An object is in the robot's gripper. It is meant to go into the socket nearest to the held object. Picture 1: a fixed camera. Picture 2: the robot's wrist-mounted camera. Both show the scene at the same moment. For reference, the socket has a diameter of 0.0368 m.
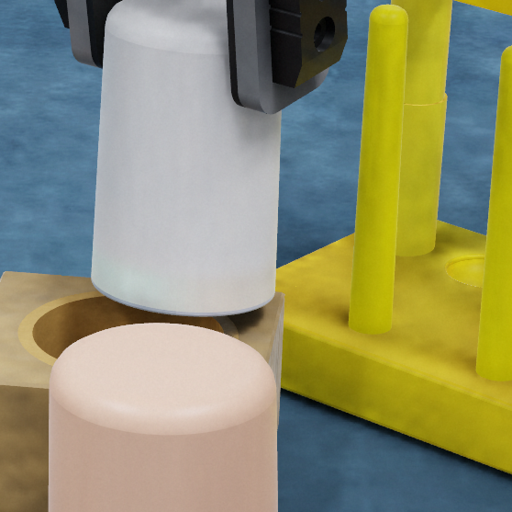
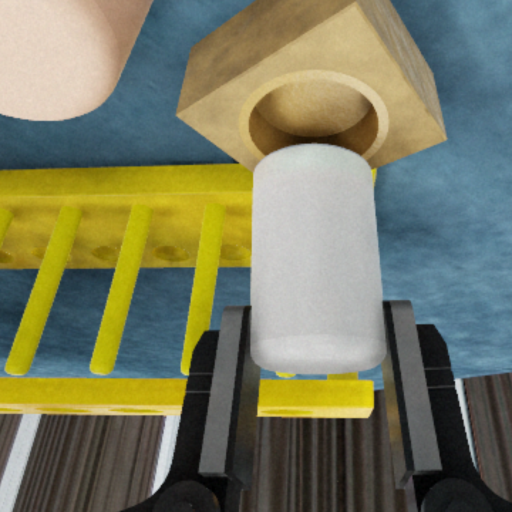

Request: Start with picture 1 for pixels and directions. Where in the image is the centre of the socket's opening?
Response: (128, 333)

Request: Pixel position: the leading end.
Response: (182, 286)

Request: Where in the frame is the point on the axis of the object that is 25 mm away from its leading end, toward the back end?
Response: (192, 162)

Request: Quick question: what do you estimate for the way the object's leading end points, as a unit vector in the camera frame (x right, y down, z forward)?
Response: [-0.07, 0.94, 0.34]

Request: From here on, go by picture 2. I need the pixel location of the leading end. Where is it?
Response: (312, 177)

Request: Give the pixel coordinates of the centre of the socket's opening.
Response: (313, 130)

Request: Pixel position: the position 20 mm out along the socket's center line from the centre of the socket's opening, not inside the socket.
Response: (313, 188)

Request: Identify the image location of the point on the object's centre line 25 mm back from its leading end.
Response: (313, 254)

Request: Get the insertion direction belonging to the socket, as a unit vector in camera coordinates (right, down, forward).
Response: [0.01, -0.84, 0.54]

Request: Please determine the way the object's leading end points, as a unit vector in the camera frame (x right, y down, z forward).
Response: [-0.01, -0.89, 0.46]

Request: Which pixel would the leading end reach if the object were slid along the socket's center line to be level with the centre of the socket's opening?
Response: (312, 163)

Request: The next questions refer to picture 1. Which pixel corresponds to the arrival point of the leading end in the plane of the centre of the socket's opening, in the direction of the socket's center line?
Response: (182, 311)

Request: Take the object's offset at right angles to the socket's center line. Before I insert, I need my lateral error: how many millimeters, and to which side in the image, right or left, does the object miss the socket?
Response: 10 mm, right

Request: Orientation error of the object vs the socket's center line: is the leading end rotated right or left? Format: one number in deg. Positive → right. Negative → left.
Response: -2.7

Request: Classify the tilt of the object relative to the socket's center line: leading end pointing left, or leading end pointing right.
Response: left

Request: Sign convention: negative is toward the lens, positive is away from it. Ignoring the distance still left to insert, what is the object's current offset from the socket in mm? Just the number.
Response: 11

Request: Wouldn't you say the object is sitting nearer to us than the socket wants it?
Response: No

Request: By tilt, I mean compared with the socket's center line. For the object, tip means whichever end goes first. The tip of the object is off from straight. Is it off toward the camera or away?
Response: toward

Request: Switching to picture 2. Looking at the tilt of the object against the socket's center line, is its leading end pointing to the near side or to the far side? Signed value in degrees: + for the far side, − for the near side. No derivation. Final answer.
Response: -5.0
